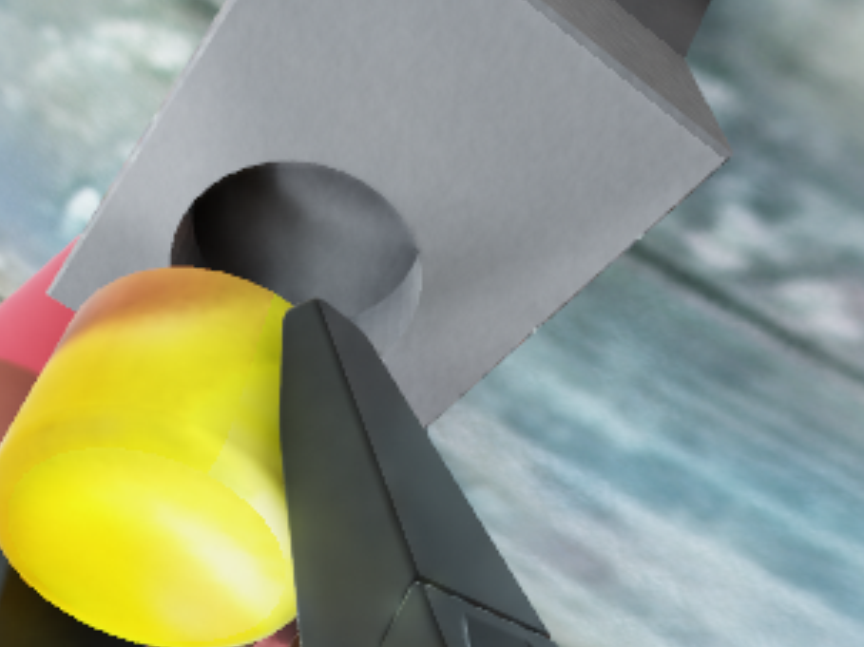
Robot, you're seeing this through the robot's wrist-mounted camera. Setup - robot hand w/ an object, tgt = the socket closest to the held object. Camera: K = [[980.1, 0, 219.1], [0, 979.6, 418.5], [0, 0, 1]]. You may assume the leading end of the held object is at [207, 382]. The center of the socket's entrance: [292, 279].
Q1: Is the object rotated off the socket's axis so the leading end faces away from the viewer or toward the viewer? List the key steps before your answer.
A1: If it were straight, the object would be seen about 39° from end-on
It's seen about 42° from end-on
Its back end leans 42 - 39 = 3° away from the viewer, so its leading end points toward the viewer
Answer: Toward

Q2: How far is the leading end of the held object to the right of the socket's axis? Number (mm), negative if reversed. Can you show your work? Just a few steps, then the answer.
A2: Leading end at [207, 382], socket at [292, 279]
Gap along the axis ≈ 28.2 mm
Pushed straight in, it lands at [245, 260]
Its miss has a component of 50.6 px to the left
Scale that way ≈ 7.21 px/mm
Offset = 50.6 / 7.21 = 7.0 mm
Answer: -7.0
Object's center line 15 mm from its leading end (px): [174, 471]
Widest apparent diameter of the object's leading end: 284 px
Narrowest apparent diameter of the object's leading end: 211 px
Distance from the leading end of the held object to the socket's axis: 7.1 mm
